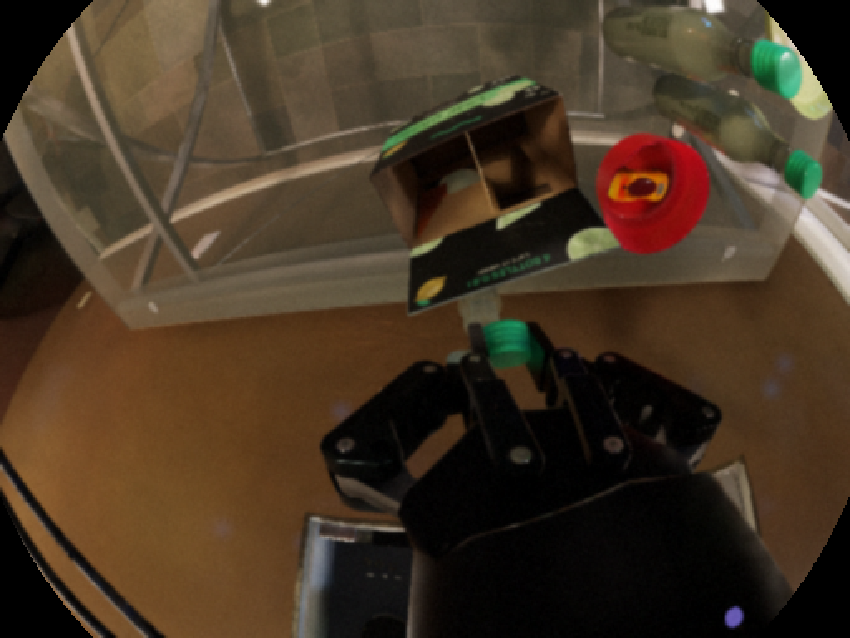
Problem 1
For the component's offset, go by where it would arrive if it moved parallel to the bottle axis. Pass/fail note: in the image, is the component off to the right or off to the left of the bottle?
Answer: Off to the right
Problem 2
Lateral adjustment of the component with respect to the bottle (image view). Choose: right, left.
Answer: Left
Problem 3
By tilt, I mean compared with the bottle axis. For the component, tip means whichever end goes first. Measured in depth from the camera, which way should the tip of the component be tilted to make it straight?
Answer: Away from the camera
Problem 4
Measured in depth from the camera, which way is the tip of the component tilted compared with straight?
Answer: Toward the camera
